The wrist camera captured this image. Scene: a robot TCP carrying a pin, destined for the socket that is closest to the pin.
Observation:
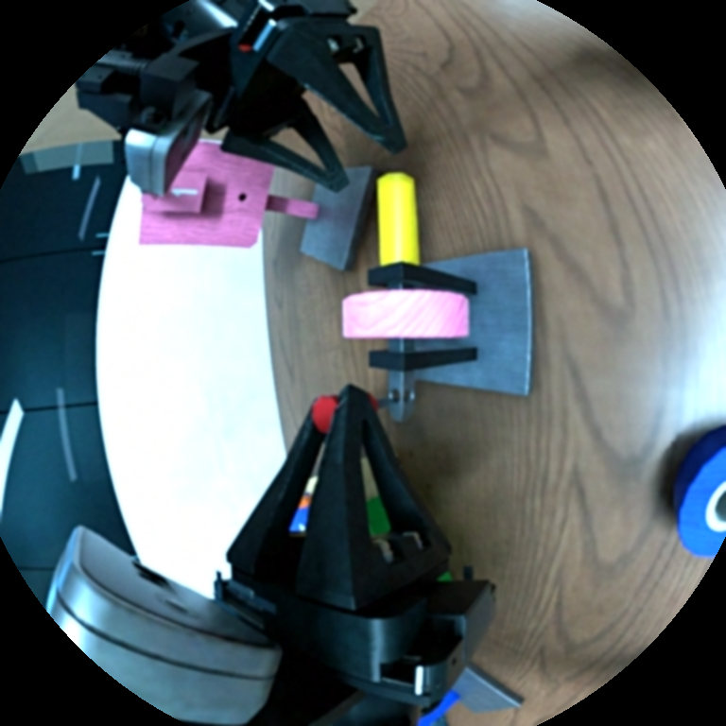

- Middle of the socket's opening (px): [395, 395]
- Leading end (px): [390, 401]
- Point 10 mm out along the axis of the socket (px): [382, 398]
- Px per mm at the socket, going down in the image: 1.7
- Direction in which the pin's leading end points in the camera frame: [0.53, 0.02, 0.85]
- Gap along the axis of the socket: 0.5 cm
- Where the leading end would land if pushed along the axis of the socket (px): [395, 400]
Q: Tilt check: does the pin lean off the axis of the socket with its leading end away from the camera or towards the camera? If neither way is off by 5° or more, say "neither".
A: Away
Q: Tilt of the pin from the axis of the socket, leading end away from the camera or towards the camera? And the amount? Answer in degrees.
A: Away, 20°
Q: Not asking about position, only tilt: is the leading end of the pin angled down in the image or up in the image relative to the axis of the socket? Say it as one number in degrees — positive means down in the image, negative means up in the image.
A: 1
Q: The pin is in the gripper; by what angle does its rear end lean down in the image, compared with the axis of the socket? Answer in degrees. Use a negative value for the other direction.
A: -1
